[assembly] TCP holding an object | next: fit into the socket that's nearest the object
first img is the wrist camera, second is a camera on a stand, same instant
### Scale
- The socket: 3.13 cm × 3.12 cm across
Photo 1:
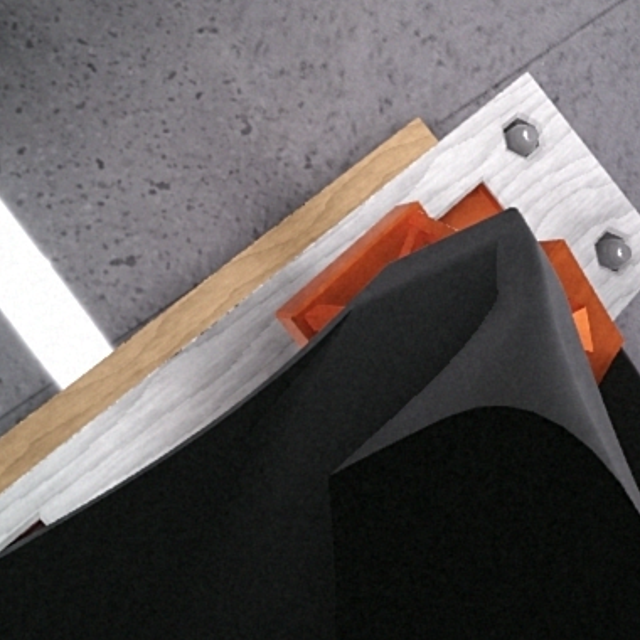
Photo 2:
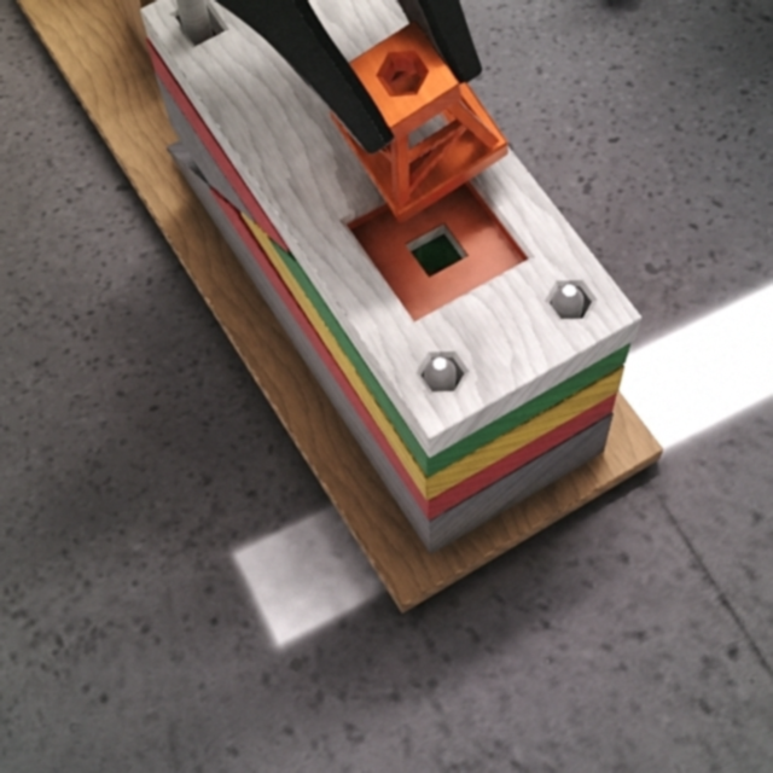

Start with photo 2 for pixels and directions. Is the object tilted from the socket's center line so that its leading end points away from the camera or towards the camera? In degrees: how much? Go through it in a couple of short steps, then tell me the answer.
If it were straight, the object would be seen about 35° from end-on
It's seen about 19° from end-on
Its tail end leans 35 - 19 = 16° towards the camera, so its leading end points away from the camera
Answer: 16° away
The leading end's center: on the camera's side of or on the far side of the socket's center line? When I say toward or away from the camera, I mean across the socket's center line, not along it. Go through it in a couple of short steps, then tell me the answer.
Photo 2: leading end at [420, 138], socket at [436, 238]
Photo 1: leading end at [386, 318], socket at [480, 280]
Let g be the gap along the axis, d the offset away from photo 2's camera, and s the offset to the right in photo 2
s ≈ -3.1 mm
In photo 2 it looks 23.3 mm out along the axis: 0.52 g + 0.85 d + 0.01 s = 23.3
In photo 1 it looks -17.5 mm out along the axis: 0.4 g - 0.91 d - 0.1 s = -17.5
Solving: g = 7.5 mm, d = 22.9 mm
Answer: Far side
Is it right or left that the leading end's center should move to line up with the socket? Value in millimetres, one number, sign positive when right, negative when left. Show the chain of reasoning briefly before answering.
Leading end at [420, 138], socket at [436, 238]
Gap along the axis ≈ 7.4 mm
Pushed straight in, it lands at [421, 156]
Its miss has a component of 13.0 px left
Scale that way ≈ 4.27 px/mm
Offset = 13.0 / 4.27 = 3.0 mm
Answer: 3.0
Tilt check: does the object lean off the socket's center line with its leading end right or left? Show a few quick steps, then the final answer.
Leading end at [420, 138]
30 mm back along its center line: [407, 92]
If it were straight, that would be at [418, 56]
The difference has a component of 11.0 px left
At about 4.69 px/mm, that's 11.0 / 4.69 = 2.3 mm
Its tail end leans asin(2.3 / 30) = 4° that way, so its leading end points right
Answer: Right
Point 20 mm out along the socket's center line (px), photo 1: [526, 276]
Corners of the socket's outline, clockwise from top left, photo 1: [375, 271], [484, 176], [574, 288], [476, 393]
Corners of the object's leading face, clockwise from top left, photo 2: [333, 122], [440, 52], [510, 154], [400, 225]
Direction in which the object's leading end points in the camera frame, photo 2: [0.11, 0.15, 0.98]
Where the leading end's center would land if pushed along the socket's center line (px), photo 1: [378, 317]
